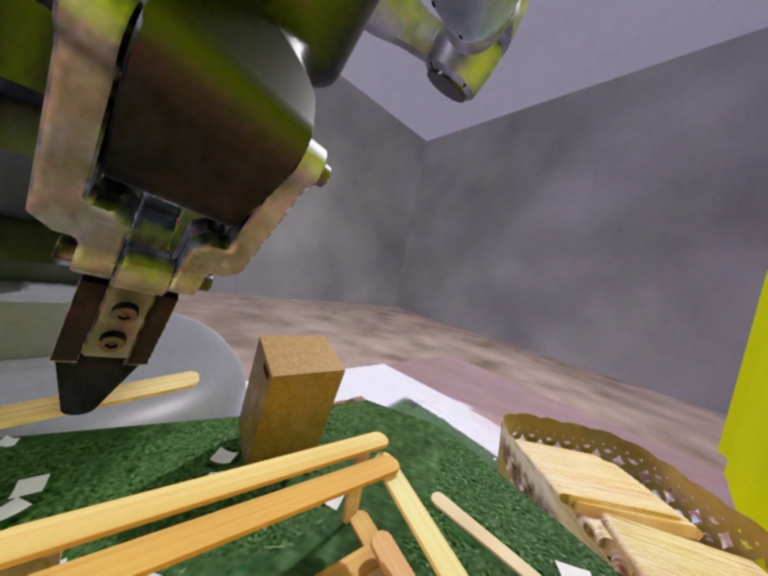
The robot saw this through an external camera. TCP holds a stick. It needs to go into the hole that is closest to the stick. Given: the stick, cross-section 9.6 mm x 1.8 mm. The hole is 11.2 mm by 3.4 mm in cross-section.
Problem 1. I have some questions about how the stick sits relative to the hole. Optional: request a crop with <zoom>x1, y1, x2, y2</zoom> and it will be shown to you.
<zoom>70, 250, 310, 490</zoom>
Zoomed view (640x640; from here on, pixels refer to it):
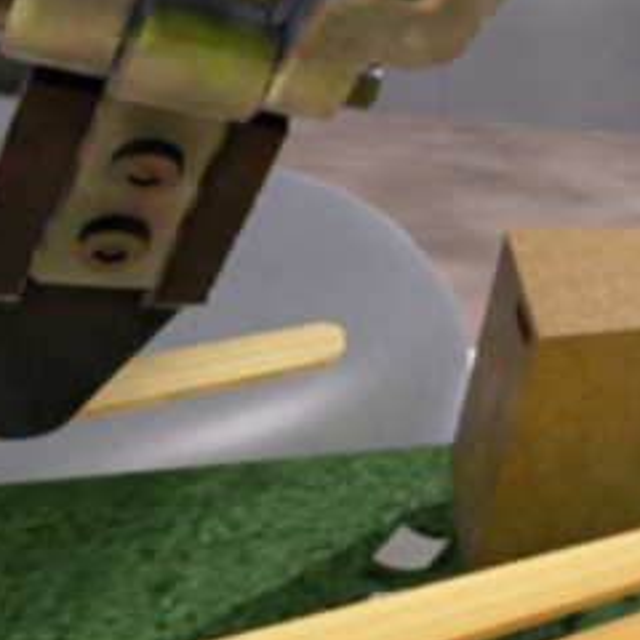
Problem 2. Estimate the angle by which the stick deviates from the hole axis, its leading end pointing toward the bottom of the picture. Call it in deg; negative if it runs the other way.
-7.9
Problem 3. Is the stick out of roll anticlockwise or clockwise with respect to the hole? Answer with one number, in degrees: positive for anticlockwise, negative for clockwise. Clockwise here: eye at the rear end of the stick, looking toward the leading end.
2.1
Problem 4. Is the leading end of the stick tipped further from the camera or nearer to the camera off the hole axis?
Nearer
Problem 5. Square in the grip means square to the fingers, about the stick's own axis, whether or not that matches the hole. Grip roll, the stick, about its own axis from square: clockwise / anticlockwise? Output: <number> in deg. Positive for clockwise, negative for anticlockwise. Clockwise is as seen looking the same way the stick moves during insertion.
-9.0
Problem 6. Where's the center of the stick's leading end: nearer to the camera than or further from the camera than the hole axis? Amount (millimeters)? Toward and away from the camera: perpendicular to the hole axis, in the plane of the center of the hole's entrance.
1.7 mm further
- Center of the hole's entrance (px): [522, 321]
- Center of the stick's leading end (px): [344, 341]
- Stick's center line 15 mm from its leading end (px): [221, 365]
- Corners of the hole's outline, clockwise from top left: [518, 295], [530, 334], [525, 349], [514, 309]
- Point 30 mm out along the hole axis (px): [320, 337]
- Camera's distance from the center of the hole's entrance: 14.5 cm
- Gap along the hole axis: 26.6 mm
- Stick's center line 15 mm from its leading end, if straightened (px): [221, 351]
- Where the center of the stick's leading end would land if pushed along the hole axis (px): [519, 326]
